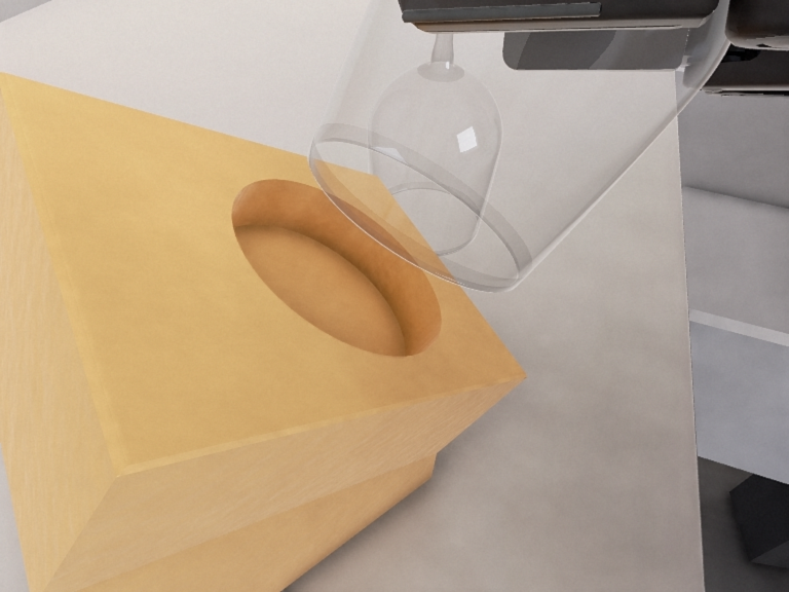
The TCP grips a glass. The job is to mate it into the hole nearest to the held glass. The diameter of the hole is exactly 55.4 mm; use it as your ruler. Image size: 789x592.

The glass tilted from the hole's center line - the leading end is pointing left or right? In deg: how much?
right, 6 deg
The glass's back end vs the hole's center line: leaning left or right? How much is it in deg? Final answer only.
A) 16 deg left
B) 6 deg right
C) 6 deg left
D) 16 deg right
C
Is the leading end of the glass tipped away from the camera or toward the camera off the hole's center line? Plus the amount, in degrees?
toward, 1 deg
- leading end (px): [418, 211]
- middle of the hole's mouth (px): [346, 260]
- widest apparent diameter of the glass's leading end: 250 px
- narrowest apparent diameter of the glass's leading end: 83 px
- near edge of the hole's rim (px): [299, 315]
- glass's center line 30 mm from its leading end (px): [502, 81]
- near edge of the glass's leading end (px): [390, 252]
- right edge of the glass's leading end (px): [519, 278]
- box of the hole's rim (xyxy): [232, 179, 441, 355]
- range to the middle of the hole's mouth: 12.0 cm
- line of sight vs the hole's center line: 61 deg
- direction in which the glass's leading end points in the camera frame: [-0.50, 0.73, 0.47]
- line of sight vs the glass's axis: 71 deg
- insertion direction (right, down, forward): [-0.58, 0.66, 0.48]
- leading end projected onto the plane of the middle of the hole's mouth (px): [366, 275]
